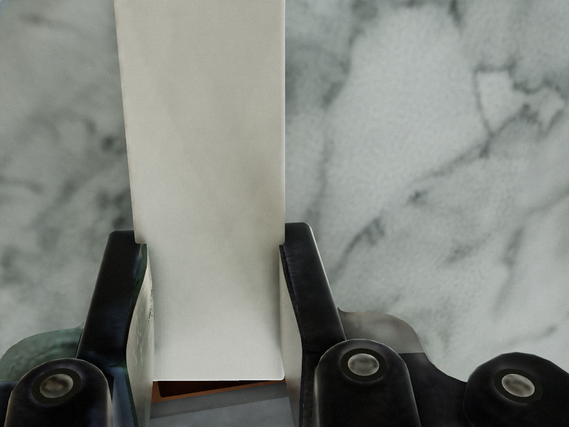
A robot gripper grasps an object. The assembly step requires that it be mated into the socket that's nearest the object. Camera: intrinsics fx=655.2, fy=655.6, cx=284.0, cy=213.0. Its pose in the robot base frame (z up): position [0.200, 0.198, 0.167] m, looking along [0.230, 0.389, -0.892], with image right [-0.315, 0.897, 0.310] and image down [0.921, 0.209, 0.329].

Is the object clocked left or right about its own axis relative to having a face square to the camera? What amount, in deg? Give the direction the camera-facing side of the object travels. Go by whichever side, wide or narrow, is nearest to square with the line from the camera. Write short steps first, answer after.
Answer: Across its leading end, its midline runs from (152, 363) to (284, 362)
Square to the camera, that would run from (151, 367) to (283, 358)
So it's rolled about 6° left
=> Left, 6 degrees
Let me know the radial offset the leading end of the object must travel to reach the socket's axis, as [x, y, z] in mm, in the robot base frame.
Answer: [-0.8, 2.4, -12.3]
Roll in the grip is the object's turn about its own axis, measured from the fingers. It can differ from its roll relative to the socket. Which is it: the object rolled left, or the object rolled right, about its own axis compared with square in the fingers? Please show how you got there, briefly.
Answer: Across its leading end, its midline runs from (152, 363) to (284, 362)
Square in the fingers, that would run from (151, 366) to (283, 358)
So it's rolled about 6° left
=> Left
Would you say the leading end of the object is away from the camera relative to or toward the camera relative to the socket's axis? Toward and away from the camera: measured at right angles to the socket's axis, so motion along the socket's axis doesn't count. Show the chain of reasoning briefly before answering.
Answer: Leading end at (218, 362), socket at (218, 370)
Gap along the axis ≈ 10.1 mm
Pushed straight in, it lands at (219, 404)
Its miss has a component of 34.2 px toward the camera
Scale that way ≈ 2.72 px/mm
Offset = 34.2 / 2.72 = 12.6 mm
=> Toward
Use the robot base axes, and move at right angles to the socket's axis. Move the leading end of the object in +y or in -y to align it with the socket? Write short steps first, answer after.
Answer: Move right ≈ -0.1 mm, along [-0.31, 0.93, 0.20]
Move away from the camera ≈ 12.6 mm, along [-0.07, 0.19, -0.98]
y: -0.1 × 0.93 + 12.6 × 0.19 = 2.3 mm
=> +y
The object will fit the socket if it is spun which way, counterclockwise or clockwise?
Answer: counterclockwise
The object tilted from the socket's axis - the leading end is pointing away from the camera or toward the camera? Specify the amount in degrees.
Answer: Away, 1 degree
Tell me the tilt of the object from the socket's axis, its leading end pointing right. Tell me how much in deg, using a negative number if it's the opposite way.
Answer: 1
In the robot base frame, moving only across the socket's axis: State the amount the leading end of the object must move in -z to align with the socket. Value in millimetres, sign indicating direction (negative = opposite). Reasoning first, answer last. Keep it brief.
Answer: Move right ≈ -0.1 mm, along [-0.31, 0.93, 0.20]
Move away from the camera ≈ 12.6 mm, along [-0.07, 0.19, -0.98]
z: -0.1 × 0.2 + 12.6 × -0.98 = -12.4 mm
=> 12.4
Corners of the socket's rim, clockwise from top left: (154, 362), (268, 345), (285, 378), (160, 397)
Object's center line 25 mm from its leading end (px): (213, 249)
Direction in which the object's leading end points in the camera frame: [0.00, 0.93, 0.36]
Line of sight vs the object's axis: 56 degrees
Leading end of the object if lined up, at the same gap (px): (217, 330)
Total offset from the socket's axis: 12.6 mm
